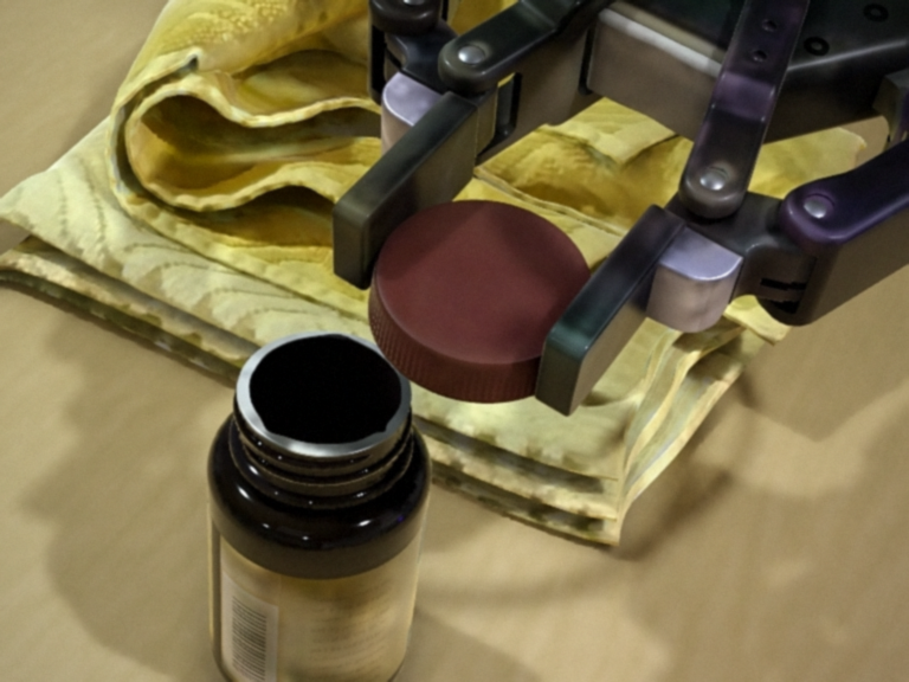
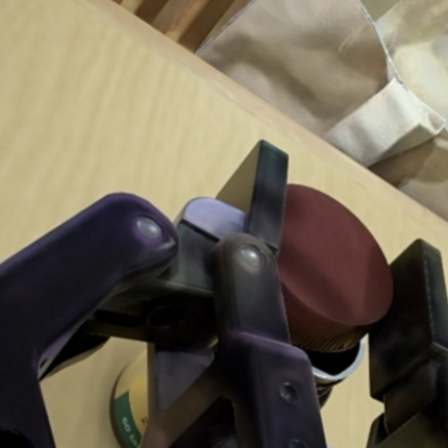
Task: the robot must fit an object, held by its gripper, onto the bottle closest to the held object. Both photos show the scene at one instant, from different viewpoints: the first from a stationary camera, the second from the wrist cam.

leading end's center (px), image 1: [478, 315]
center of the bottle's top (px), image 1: [324, 389]
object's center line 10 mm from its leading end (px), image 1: [484, 280]
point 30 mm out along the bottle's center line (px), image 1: [331, 276]
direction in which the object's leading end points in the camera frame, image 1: [-0.09, 0.62, 0.78]
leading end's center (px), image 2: [301, 276]
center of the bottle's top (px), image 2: [321, 320]
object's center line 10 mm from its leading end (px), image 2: [326, 252]
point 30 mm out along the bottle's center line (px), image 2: [393, 276]
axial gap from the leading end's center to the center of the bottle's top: 25.6 mm
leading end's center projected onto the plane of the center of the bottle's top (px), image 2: [241, 317]
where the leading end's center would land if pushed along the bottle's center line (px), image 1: [464, 409]
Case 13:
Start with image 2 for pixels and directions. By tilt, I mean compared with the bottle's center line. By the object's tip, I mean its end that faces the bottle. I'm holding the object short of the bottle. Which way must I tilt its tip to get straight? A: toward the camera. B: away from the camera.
B
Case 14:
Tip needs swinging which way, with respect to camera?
Away from the camera.
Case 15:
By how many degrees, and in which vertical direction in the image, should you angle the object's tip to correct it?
7° up
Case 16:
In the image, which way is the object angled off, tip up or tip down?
Tip down
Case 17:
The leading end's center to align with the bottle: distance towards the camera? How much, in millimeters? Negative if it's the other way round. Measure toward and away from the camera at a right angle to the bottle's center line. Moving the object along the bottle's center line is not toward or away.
-25.1
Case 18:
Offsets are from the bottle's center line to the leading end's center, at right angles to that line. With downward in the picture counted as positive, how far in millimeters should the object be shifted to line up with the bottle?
+12.6 mm
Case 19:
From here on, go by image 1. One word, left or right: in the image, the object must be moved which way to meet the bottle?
left
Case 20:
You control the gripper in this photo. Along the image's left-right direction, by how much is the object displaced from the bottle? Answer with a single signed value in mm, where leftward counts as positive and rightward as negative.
-28.1 mm
